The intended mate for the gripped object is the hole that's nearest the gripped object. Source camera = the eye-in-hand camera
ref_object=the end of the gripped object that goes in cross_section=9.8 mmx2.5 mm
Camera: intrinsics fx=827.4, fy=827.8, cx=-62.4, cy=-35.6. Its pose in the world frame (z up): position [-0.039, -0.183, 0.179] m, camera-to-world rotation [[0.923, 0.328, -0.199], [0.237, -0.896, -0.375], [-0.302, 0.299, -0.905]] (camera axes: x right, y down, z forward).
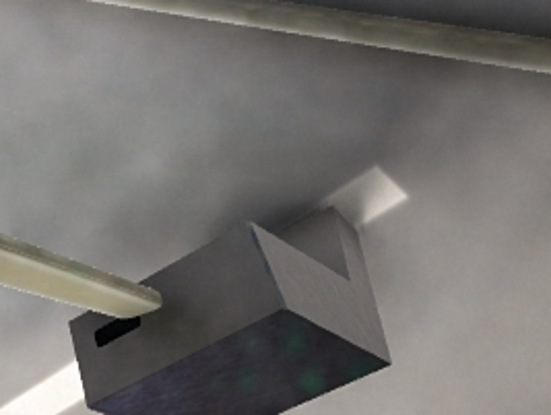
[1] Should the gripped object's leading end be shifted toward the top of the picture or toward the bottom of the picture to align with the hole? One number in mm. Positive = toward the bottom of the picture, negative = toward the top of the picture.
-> 5
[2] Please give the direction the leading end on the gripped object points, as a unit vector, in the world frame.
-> [0.64, -0.44, -0.63]
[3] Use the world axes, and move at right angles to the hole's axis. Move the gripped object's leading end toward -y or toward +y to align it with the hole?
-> -y
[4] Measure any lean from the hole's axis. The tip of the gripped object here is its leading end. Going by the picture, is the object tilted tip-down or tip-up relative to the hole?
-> tip-up
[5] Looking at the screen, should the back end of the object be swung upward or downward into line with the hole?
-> upward
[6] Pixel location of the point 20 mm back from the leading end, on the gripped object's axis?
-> [81, 286]
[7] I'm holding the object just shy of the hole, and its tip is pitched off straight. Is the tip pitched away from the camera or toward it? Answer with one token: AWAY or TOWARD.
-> AWAY
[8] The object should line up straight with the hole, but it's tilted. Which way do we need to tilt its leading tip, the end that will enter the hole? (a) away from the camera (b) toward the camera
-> b
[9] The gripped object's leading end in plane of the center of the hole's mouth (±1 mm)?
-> Yes
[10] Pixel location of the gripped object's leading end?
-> [145, 306]
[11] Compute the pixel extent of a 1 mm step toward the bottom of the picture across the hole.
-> 5.7
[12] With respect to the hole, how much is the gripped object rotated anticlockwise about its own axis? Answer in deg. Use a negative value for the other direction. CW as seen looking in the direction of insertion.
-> -6.3
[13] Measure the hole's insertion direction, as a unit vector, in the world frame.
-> [0.73, -0.44, -0.52]
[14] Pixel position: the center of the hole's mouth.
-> [117, 328]
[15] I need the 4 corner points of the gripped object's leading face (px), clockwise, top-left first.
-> [123, 306], [163, 292], [167, 306], [127, 321]
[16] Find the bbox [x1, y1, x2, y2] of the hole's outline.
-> [94, 309, 140, 347]
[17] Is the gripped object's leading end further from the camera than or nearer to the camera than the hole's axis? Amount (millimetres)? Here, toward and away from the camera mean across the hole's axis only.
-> 5 mm nearer
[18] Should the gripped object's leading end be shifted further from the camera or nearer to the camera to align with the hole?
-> Further
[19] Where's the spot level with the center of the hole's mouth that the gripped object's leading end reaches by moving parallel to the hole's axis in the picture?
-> [147, 307]
